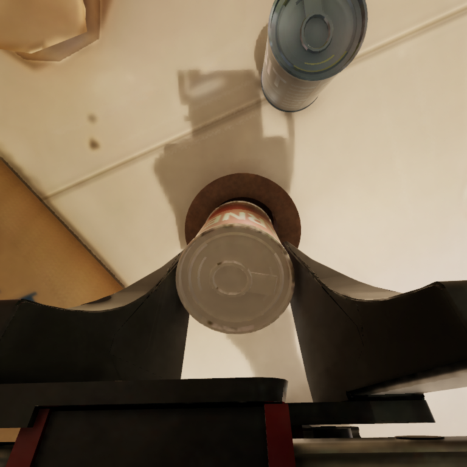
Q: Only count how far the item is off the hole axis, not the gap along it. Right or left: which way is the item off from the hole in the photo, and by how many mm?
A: Left, 2.6 mm
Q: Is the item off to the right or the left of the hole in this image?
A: The left
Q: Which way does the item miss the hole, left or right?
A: left
